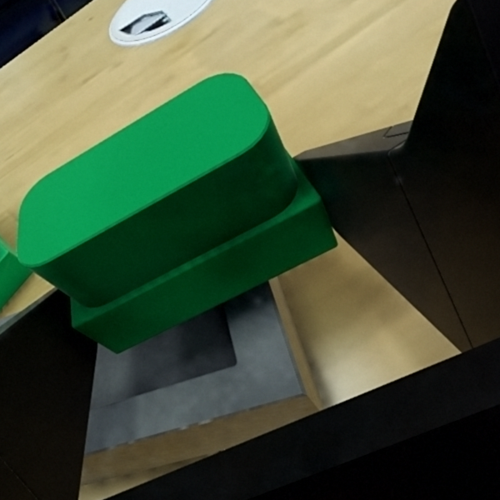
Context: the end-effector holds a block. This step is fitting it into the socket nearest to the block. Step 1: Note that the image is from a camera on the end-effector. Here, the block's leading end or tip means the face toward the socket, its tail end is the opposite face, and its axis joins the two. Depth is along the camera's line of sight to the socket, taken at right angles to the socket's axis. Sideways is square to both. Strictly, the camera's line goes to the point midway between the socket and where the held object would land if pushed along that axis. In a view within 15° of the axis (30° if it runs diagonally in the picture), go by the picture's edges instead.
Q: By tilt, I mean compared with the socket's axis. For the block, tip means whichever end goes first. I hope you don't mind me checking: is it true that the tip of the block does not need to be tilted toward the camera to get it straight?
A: Yes
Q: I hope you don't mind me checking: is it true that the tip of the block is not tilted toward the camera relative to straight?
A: No
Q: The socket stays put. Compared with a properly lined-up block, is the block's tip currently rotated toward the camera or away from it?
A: The tip is rotated 3° toward the camera.
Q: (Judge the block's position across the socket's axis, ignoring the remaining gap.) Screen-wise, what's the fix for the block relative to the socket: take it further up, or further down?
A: Take it further down on the screen.
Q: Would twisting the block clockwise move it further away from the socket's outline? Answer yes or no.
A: No
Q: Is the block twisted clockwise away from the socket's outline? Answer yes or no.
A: No
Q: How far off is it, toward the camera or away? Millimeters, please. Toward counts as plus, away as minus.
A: +8.5 mm
